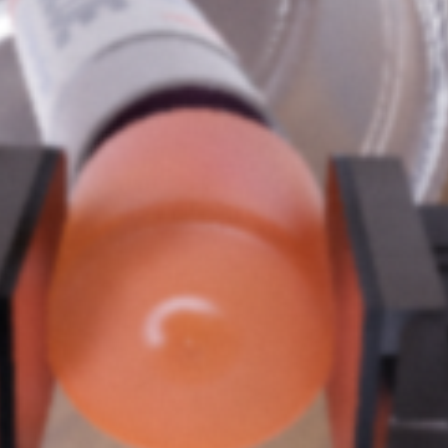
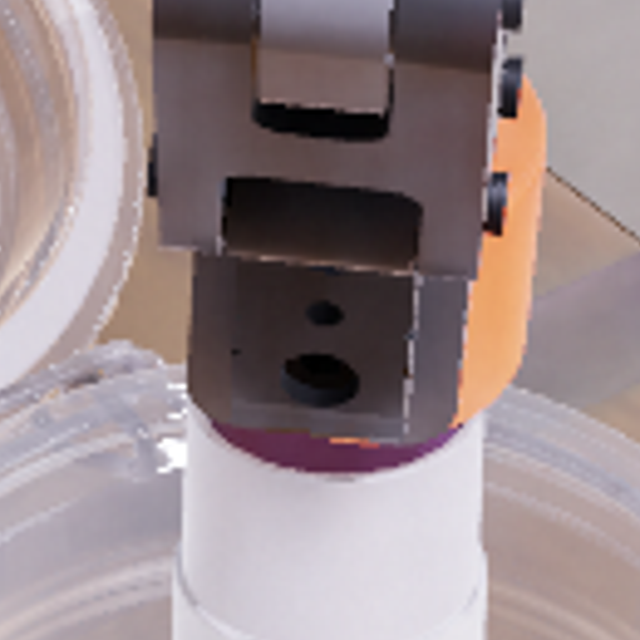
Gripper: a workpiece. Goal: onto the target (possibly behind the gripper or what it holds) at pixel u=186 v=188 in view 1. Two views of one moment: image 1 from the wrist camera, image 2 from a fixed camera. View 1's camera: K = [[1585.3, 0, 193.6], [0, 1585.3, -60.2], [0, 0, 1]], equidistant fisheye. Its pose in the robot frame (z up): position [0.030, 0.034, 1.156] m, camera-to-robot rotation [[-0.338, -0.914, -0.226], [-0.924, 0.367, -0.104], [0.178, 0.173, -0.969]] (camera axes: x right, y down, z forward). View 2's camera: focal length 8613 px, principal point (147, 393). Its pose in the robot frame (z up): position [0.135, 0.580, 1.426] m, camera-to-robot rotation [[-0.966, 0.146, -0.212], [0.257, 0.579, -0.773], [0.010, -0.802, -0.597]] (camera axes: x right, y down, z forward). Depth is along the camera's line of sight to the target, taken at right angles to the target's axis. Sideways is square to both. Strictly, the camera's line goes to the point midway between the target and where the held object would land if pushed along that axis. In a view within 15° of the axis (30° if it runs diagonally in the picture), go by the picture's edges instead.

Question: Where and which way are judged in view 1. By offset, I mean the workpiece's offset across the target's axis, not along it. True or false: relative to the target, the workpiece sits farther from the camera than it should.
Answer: True
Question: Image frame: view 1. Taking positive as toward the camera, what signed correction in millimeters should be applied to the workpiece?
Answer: +2 mm
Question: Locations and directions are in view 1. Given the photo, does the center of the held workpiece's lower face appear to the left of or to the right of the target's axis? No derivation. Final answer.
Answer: Left
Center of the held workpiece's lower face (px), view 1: (196, 230)
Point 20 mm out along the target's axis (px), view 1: (222, 254)
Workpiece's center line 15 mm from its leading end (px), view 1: (193, 293)
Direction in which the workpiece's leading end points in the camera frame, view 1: [0.02, -0.23, 0.97]
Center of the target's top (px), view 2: (335, 390)
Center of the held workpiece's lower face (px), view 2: (362, 322)
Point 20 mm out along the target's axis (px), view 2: (340, 195)
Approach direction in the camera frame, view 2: [-0.01, 0.80, 0.60]
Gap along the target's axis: 7 mm
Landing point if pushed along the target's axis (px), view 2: (360, 393)
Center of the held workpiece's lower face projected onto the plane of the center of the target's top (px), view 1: (184, 206)
